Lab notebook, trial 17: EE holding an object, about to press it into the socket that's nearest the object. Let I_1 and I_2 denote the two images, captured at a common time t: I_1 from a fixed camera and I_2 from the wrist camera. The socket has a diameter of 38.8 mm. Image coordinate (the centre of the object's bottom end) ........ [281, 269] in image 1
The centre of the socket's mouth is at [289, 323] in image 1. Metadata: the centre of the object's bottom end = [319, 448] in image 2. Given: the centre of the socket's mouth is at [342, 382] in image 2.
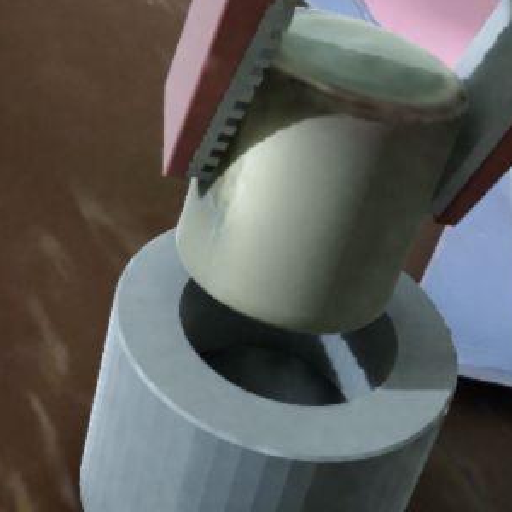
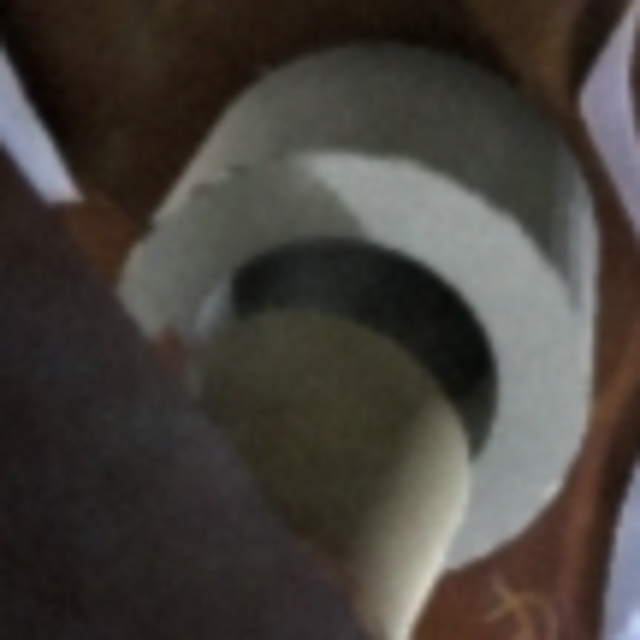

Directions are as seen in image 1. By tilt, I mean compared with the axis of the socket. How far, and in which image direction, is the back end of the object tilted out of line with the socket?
3° to the right
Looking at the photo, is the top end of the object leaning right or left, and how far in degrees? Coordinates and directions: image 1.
Right, 3°
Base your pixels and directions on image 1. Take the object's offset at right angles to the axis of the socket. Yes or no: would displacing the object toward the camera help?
Yes
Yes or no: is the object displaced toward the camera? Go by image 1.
No
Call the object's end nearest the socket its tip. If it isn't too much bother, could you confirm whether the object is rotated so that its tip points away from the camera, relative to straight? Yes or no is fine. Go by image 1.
No
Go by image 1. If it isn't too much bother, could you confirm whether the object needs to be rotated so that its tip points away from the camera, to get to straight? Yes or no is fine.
Yes
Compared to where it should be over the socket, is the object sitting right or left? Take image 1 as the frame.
left
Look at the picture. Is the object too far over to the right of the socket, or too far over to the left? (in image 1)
left
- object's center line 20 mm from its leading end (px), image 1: [316, 170]
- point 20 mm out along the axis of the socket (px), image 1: [317, 234]
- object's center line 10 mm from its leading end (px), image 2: [292, 490]
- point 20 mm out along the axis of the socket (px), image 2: [315, 464]
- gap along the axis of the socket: 8.6 mm
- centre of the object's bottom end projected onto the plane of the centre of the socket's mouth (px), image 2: [330, 414]
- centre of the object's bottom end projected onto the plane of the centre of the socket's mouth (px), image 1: [270, 306]
